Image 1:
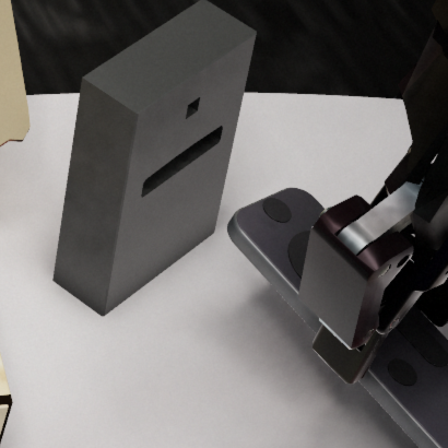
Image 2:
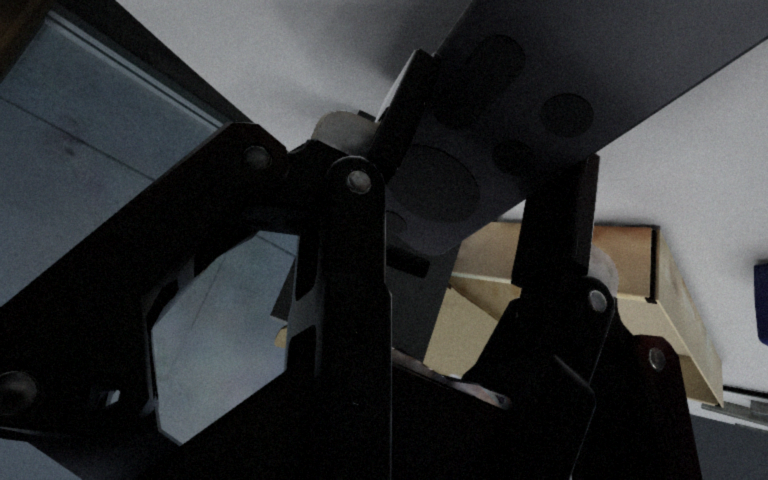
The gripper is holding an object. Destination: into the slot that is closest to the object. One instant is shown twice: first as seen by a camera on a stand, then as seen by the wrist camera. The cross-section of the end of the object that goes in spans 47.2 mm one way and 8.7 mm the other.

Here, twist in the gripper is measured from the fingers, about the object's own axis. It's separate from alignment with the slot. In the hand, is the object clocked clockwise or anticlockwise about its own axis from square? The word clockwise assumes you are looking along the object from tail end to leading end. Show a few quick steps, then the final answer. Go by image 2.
Across its leading end, its midline runs from [350, 194] to [426, 249]
Square in the fingers, that would run from [346, 201] to [429, 242]
So it's rolled about 11° clockwise
So: Clockwise
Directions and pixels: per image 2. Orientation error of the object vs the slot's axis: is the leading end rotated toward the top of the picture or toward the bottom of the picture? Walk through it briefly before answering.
Leading end at [389, 222]
50 mm back along its center line: [455, 157]
If it were straight, that would be at [431, 179]
The difference has a component of 26.6 px toward the top of the picture
At about 3.11 px/mm, that's 26.6 / 3.11 = 8.6 mm
Its tail end leans asin(8.6 / 50) = 10° that way, so its leading end points toward the bottom of the picture
So: Down
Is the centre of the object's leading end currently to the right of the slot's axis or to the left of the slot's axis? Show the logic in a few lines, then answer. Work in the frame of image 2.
Leading end at [389, 222], slot at [381, 251]
Gap along the axis ≈ 33.6 mm
Pushed straight in, it lands at [371, 240]
Its miss has a component of 10.1 px to the left
Scale that way ≈ 2.08 px/mm
Offset = 10.1 / 2.08 = 4.9 mm
So: Left
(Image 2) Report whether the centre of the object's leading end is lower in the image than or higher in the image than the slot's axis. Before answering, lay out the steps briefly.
Leading end at [389, 222], slot at [381, 251]
Gap along the axis ≈ 33.6 mm
Pushed straight in, it lands at [371, 240]
Its miss has a component of 10.4 px toward the top of the picture
Scale that way ≈ 2.08 px/mm
Offset = 10.4 / 2.08 = 5.0 mm
So: Higher
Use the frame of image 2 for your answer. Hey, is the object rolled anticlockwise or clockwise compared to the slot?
Clockwise
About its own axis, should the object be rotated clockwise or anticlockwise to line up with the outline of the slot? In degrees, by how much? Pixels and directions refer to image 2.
Anticlockwise, 11 degrees
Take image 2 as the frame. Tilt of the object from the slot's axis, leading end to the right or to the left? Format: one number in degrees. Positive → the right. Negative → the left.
-10
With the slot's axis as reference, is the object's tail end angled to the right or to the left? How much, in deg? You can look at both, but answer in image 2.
Right, 10 degrees
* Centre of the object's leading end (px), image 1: [258, 203]
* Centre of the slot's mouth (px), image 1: [182, 160]
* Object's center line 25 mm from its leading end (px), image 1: [301, 249]
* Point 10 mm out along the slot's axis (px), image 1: [202, 173]
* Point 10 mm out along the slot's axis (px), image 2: [386, 247]
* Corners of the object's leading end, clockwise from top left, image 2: [355, 187], [430, 242], [422, 256], [345, 201]
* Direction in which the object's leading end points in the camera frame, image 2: [-0.40, 0.37, 0.84]
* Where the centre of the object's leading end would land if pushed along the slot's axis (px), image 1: [191, 158]
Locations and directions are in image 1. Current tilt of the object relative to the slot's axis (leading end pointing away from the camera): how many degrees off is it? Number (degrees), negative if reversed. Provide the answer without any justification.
-5
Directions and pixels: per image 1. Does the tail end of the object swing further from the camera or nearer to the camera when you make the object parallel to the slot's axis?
Nearer
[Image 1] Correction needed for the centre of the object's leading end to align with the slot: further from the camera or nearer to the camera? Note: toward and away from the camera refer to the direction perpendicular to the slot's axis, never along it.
Nearer
